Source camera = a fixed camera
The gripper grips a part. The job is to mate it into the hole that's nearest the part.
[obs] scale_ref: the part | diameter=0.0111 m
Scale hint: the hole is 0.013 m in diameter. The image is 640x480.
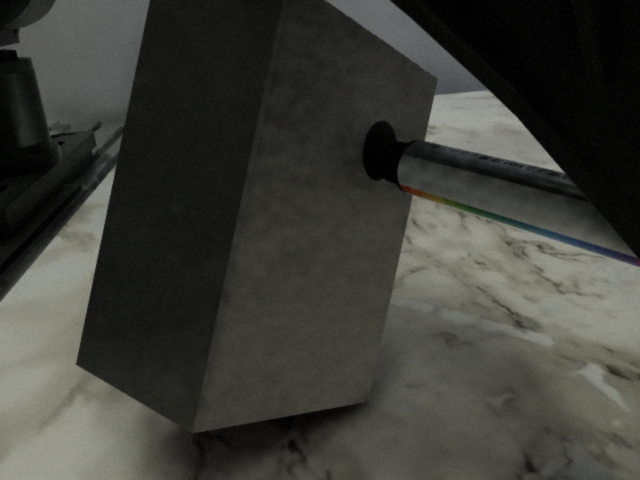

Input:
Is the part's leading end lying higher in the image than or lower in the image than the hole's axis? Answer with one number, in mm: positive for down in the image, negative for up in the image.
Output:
2

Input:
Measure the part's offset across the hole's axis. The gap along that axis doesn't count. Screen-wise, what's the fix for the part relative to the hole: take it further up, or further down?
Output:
Take it further up on the screen.

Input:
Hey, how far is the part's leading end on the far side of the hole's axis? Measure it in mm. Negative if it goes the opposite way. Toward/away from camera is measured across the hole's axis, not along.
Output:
0

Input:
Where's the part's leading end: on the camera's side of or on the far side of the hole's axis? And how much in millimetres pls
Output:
0 mm

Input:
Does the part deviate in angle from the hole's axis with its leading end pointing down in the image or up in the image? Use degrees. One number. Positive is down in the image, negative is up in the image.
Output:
-6

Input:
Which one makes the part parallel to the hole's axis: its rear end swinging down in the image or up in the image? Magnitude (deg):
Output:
Up, 6°

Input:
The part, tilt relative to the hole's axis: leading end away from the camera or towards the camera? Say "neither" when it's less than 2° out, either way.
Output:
Away

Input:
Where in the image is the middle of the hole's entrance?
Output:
(380, 151)

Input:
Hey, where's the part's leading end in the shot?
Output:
(393, 161)

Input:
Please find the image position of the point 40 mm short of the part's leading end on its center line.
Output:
(553, 205)

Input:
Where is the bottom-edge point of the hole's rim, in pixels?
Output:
(376, 180)

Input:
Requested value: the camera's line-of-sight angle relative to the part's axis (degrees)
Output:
43°

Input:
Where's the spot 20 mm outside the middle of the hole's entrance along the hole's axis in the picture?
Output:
(464, 159)

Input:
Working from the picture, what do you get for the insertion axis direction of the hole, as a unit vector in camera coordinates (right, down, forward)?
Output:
[-0.77, -0.18, 0.62]

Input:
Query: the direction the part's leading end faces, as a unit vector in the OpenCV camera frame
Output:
[-0.56, -0.28, 0.78]

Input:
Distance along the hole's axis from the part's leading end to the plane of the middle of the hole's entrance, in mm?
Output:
3 mm

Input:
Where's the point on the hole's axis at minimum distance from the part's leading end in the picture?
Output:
(393, 152)

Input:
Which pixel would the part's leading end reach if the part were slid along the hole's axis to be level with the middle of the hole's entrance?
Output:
(380, 159)
